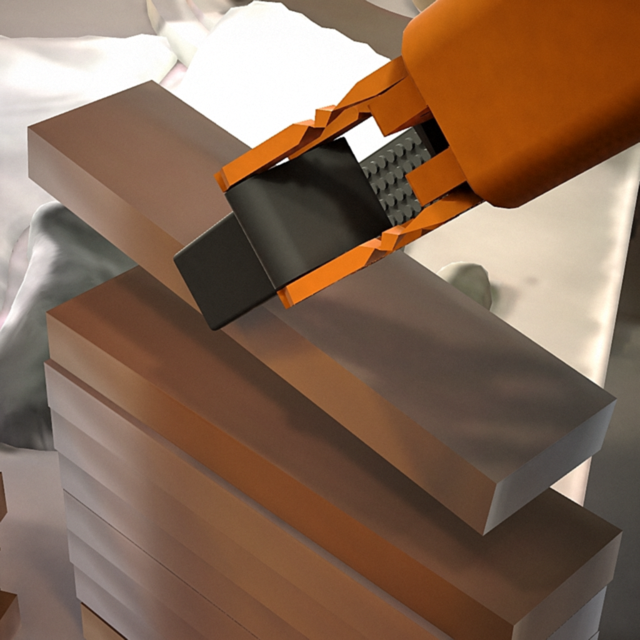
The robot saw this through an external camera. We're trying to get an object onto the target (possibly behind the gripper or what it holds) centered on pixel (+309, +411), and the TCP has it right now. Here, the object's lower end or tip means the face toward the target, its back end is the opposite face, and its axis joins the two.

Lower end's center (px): [292, 302]
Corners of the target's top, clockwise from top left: [43, 312], [159, 253], [625, 530], [513, 627]
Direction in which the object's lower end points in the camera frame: [-0.11, 0.76, 0.64]
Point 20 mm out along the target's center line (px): [311, 353]
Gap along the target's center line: 29.8 mm
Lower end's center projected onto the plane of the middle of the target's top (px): [290, 389]
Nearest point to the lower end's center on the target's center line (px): [312, 324]
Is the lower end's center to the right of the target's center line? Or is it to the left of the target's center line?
Left
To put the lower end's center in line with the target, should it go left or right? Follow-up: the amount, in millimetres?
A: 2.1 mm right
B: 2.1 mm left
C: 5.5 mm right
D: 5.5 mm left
C
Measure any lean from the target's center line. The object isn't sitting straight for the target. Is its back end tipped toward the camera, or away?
Toward
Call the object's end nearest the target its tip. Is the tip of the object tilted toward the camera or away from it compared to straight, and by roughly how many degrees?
Away from the camera, 4°
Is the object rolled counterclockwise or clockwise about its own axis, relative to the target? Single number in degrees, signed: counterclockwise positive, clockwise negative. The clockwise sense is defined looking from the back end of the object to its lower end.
-2
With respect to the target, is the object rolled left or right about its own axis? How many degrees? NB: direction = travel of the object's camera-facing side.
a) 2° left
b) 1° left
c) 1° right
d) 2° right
a
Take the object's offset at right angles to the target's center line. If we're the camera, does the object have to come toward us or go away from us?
toward us
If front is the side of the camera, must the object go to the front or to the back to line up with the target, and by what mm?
To the front, 9.4 mm.
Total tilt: 6°
